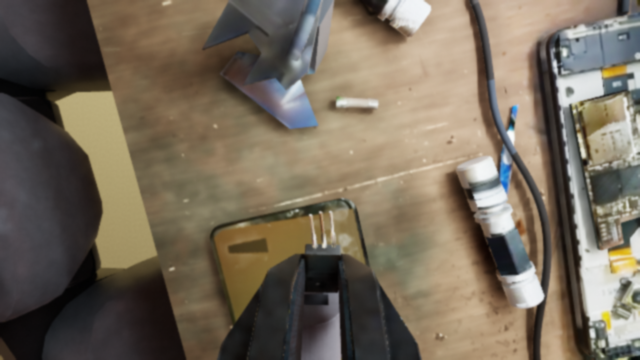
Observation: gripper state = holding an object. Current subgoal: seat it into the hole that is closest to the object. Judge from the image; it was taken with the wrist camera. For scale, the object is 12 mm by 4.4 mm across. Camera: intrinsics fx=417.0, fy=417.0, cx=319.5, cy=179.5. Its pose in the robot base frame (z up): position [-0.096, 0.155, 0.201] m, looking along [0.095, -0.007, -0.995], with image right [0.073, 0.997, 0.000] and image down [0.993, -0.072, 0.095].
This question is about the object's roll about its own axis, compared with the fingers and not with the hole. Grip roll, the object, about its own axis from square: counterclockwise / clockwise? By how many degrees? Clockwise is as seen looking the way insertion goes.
Clockwise, 0.8 degrees
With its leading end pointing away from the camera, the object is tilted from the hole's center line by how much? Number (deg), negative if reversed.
8.5
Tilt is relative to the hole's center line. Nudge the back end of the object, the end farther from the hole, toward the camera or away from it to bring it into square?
Away from it
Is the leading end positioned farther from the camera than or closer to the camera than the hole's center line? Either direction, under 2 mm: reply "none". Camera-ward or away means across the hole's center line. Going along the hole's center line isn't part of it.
none
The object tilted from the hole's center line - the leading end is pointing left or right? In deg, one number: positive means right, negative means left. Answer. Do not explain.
0.8
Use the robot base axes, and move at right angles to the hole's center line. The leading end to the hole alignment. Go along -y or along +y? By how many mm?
-y, 3.6 mm
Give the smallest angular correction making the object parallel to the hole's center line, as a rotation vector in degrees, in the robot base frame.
[-1, -8, -1]
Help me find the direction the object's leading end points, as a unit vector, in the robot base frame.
[0.87, -0.06, -0.49]
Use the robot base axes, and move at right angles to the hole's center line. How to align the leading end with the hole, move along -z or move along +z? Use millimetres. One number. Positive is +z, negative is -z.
0.2
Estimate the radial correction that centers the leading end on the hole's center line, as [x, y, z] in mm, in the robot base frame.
[-0.2, -3.6, 0.2]
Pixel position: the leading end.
(320,287)
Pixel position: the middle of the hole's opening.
(309,299)
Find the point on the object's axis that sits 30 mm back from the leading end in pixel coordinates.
(320,216)
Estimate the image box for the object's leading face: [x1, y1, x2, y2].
[302, 281, 338, 292]
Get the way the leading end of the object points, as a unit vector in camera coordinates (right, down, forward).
[0.00, 0.82, 0.57]
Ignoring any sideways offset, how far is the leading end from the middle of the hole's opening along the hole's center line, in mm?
5.1 mm
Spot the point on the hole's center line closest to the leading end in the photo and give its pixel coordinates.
(309,287)
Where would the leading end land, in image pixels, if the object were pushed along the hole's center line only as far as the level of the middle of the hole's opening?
(320,299)
